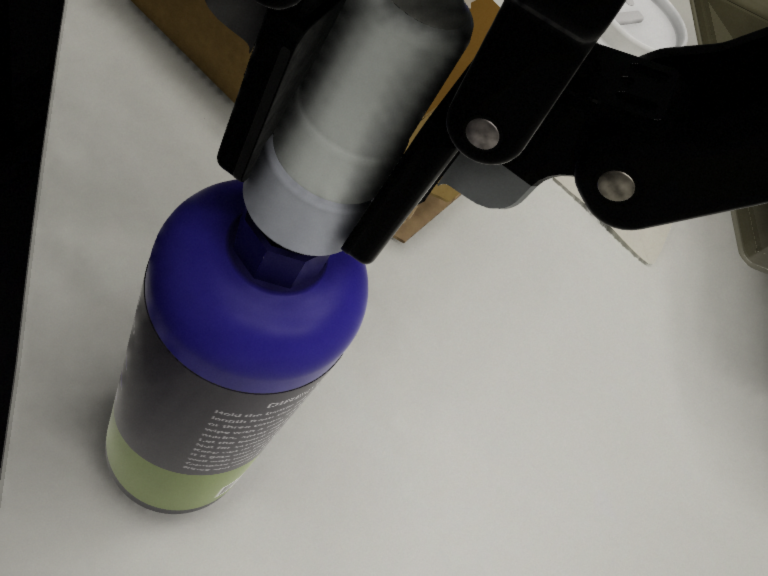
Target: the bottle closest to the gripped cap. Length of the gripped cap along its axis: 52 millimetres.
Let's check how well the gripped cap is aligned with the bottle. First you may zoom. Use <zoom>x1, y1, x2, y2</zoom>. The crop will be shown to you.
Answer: <zoom>100, 0, 540, 440</zoom>
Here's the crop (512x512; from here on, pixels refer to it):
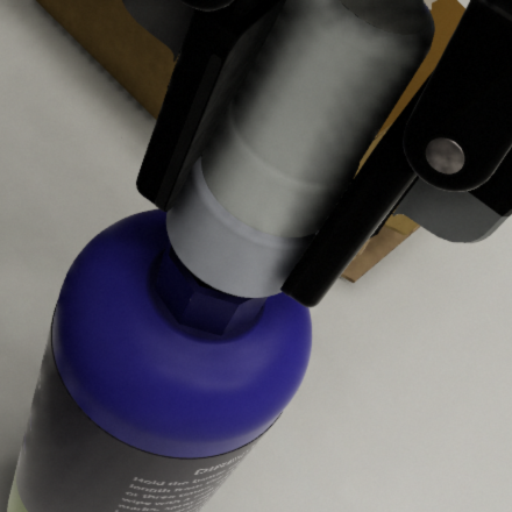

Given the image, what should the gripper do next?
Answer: Swing the gripped cap's top 5° toward the camera, pivoting on its bottom. Move the gripped cap 2.9 mm toward the camera. Then slide it straight on.

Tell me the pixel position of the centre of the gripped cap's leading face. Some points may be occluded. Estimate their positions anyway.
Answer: (236, 239)

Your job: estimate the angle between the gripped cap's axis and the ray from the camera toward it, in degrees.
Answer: 45°

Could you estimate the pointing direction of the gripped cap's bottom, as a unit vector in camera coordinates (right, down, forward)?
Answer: [-0.43, 0.53, 0.73]

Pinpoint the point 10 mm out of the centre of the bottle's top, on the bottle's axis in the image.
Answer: (243, 219)

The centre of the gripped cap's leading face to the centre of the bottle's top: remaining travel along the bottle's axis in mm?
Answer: 1.2 mm

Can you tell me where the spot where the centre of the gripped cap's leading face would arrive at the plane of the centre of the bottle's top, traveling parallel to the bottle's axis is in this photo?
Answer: (234, 243)

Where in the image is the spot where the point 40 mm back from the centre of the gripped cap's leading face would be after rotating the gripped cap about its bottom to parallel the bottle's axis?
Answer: (323, 71)

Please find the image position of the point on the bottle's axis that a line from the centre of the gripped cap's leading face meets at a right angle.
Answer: (227, 249)
